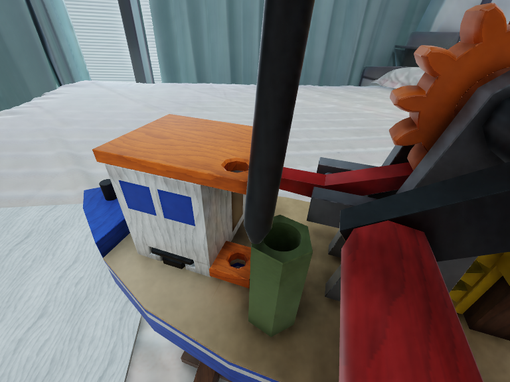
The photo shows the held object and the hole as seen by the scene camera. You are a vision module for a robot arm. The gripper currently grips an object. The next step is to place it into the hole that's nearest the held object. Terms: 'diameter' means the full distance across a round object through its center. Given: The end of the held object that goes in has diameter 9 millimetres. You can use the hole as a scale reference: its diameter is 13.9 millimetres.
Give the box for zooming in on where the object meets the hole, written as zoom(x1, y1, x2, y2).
zoom(170, 140, 330, 300)
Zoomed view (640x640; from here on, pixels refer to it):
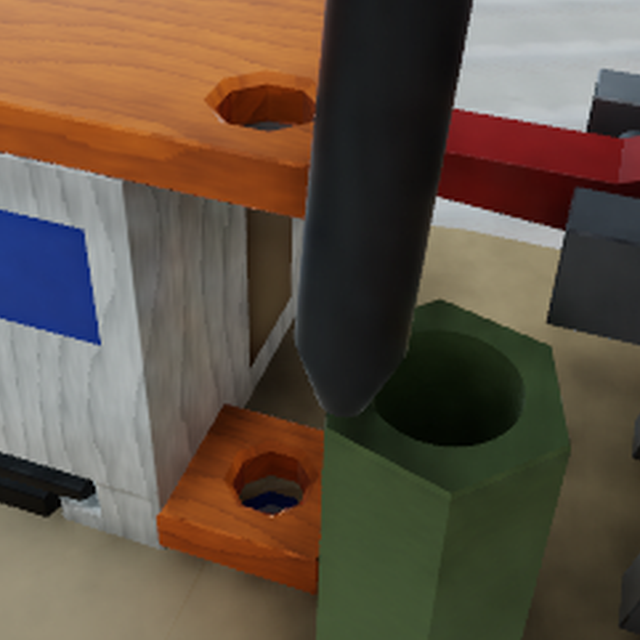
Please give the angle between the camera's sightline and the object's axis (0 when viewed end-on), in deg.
44°
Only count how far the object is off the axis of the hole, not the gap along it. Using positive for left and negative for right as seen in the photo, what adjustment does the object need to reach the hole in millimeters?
-8.5 mm
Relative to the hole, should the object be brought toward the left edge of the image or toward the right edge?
It should be brought toward the right edge.
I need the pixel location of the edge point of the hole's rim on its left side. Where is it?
(365, 375)
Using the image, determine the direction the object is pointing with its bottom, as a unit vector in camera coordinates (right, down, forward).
[-0.10, 0.82, 0.57]
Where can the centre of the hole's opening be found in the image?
(445, 384)
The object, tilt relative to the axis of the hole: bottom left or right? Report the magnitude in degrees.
Left, 4°
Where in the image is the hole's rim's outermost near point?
(442, 446)
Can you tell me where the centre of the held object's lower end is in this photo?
(342, 400)
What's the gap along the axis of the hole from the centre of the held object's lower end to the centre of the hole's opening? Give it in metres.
0.0017 m
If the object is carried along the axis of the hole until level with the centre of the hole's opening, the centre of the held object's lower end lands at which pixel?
(341, 414)
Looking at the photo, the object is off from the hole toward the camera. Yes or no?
Yes
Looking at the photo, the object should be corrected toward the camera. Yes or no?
No
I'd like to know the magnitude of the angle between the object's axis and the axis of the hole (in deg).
4°
